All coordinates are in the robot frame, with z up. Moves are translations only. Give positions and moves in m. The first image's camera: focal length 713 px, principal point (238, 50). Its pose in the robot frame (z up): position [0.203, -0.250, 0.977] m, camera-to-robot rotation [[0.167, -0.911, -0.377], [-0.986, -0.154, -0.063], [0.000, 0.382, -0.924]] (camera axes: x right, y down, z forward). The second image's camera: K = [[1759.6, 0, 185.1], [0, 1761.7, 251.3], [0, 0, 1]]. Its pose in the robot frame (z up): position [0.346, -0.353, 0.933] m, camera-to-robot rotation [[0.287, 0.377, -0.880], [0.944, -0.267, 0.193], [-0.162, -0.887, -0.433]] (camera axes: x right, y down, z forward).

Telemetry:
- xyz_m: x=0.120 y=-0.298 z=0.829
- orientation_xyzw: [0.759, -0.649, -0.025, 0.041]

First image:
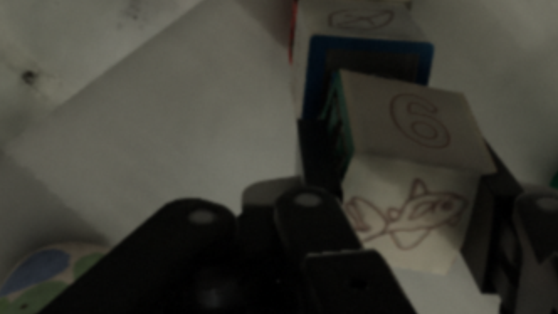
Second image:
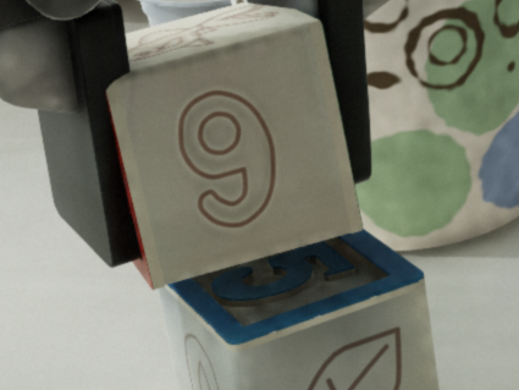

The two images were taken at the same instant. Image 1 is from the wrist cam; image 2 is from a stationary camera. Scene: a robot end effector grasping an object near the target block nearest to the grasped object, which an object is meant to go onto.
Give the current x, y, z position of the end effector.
x=0.120 y=-0.298 z=0.829
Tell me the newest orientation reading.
[0.759, -0.649, -0.025, 0.041]
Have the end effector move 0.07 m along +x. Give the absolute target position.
x=0.190 y=-0.298 z=0.829
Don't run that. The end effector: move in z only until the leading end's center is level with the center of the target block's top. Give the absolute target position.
x=0.120 y=-0.298 z=0.825
